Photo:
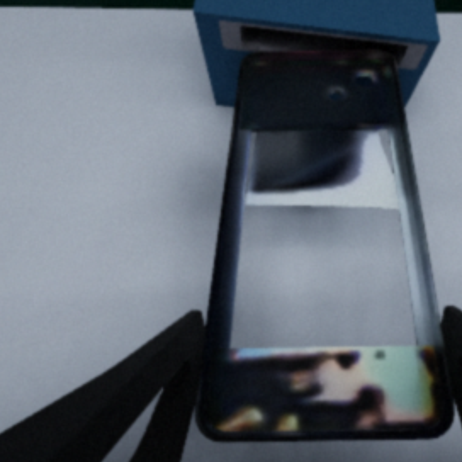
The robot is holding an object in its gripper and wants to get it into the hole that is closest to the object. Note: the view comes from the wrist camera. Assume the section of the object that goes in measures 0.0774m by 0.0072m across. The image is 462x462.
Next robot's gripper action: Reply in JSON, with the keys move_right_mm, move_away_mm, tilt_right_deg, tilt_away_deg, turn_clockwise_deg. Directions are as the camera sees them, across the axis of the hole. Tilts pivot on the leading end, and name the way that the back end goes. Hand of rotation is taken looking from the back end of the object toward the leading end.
{"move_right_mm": 3.2, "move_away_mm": -3.8, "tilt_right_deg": -2, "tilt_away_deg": 5, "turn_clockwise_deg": 7}
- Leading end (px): [318, 56]
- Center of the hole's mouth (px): [324, 46]
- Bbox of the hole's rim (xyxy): [239, 25, 408, 65]
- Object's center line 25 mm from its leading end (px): [318, 91]
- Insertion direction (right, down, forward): [0.02, -0.93, 0.37]
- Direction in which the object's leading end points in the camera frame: [-0.01, -0.90, 0.44]
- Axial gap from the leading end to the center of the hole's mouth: 2.2 mm
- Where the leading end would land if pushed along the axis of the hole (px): [318, 53]
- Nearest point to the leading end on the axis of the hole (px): [324, 50]
